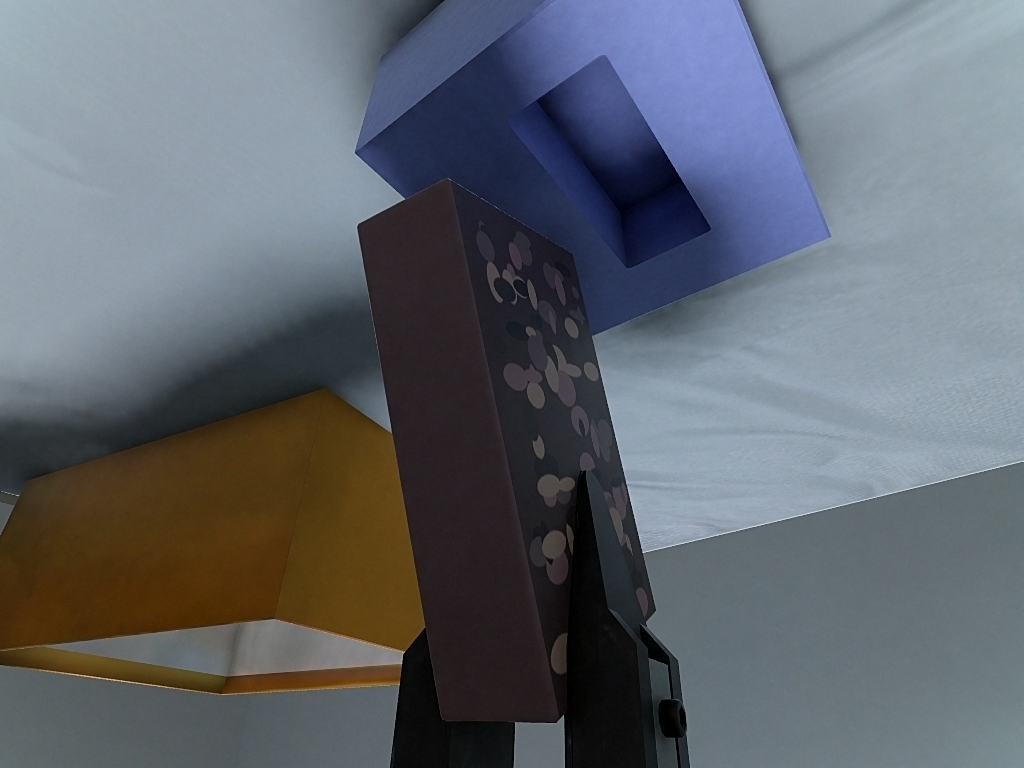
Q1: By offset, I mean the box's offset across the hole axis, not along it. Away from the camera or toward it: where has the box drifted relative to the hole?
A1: Toward it
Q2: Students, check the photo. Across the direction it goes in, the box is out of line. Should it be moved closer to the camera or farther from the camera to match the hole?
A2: Farther
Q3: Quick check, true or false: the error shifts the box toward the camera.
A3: True
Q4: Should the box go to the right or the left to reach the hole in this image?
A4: The right
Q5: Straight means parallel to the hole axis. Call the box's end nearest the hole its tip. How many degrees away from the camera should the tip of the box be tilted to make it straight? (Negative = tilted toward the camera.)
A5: 24.9°
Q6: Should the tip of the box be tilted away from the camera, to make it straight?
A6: Yes
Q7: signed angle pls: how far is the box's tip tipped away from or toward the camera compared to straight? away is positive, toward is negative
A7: -24.9°
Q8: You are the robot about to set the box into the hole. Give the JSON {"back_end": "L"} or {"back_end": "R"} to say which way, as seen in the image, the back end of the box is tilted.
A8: {"back_end": "R"}
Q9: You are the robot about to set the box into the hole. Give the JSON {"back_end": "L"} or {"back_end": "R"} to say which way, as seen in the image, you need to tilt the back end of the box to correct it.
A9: {"back_end": "L"}
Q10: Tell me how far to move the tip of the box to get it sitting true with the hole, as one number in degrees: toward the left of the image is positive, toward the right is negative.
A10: -10.9°
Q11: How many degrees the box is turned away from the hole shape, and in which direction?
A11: 5.4° clockwise
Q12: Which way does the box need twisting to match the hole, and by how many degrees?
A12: Counterclockwise, 5.4°
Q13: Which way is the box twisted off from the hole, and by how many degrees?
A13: Clockwise, 5.4°
